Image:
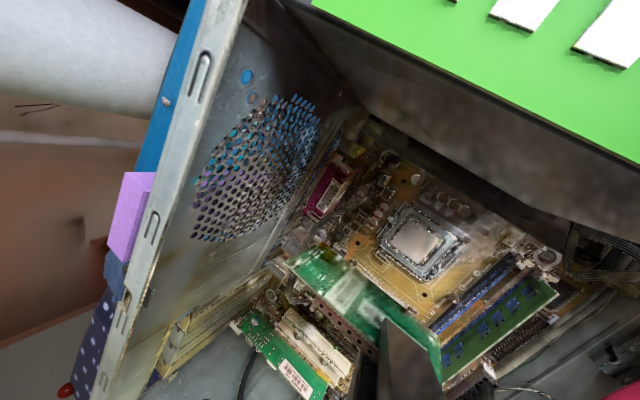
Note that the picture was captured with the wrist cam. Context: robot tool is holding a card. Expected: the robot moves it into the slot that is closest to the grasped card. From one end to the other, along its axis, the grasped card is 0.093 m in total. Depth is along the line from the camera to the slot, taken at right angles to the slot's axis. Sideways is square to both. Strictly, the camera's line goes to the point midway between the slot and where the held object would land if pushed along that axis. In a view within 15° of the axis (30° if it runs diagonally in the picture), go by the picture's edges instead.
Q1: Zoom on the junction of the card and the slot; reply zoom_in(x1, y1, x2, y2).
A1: zoom_in(150, 60, 490, 400)
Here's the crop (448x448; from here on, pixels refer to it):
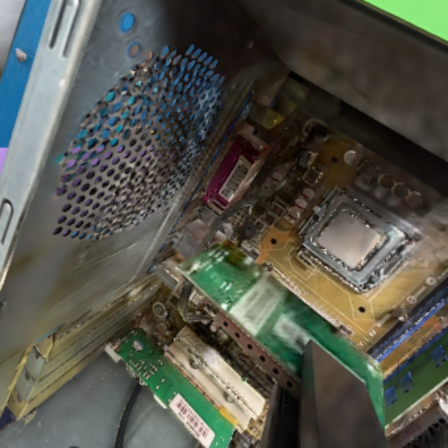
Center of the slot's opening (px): [114, 189]
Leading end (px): [201, 256]
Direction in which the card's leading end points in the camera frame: [-0.76, -0.56, 0.33]
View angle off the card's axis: 76°
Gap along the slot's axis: 61.7 mm
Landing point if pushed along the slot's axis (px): [116, 184]

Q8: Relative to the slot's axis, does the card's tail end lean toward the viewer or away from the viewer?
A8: Toward

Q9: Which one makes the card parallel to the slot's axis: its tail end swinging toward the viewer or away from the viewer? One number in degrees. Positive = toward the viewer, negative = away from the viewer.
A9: -4

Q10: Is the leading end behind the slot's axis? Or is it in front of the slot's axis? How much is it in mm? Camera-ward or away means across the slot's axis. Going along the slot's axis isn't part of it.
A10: In front, 1.8 mm

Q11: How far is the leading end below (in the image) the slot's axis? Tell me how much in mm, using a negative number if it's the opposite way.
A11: -2.7

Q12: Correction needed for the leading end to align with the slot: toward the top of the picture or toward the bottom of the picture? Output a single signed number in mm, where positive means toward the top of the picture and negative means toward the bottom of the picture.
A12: -2.7
